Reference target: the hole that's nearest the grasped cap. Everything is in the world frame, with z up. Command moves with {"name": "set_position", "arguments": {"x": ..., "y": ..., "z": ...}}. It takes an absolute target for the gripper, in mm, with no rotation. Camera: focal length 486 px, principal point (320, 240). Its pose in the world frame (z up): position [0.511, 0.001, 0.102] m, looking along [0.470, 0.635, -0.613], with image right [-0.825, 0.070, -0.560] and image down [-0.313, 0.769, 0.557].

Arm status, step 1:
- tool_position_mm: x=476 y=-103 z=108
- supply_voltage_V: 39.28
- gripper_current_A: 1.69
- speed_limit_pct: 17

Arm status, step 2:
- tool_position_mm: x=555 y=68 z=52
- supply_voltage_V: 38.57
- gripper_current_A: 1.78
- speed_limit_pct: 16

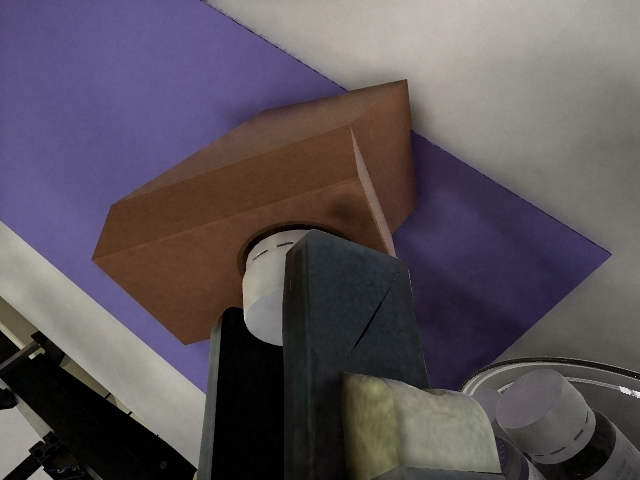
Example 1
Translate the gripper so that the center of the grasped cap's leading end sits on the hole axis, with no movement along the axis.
{"name": "set_position", "arguments": {"x": 555, "y": 70, "z": 52}}

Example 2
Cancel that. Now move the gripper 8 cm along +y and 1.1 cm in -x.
{"name": "set_position", "arguments": {"x": 544, "y": 148, "z": 52}}
